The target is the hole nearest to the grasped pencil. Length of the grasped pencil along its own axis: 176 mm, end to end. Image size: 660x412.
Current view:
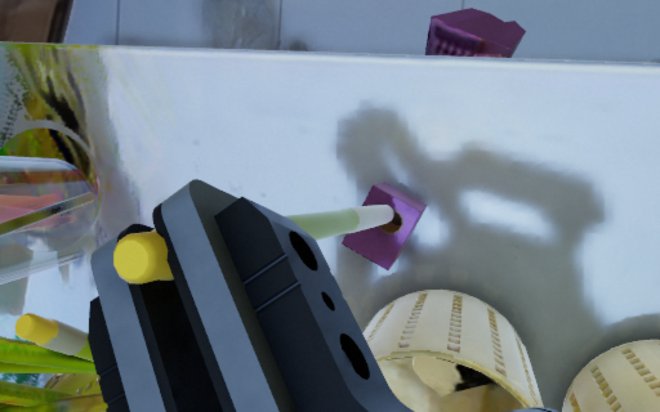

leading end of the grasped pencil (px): (385, 213)
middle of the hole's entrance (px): (390, 221)
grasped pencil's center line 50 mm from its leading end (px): (356, 219)
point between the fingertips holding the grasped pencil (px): (196, 267)
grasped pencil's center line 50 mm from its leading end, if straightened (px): (364, 226)
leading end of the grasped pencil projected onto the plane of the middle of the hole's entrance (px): (388, 212)
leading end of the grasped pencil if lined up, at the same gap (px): (388, 223)

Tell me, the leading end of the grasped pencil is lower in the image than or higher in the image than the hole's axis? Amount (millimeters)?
higher, 3.9 mm

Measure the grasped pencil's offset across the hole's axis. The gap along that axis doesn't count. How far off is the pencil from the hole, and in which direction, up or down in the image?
3.9 mm up

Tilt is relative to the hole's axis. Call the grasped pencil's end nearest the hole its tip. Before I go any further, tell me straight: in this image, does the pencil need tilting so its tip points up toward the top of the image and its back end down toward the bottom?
Yes

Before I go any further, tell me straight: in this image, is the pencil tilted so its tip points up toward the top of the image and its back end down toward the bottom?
No
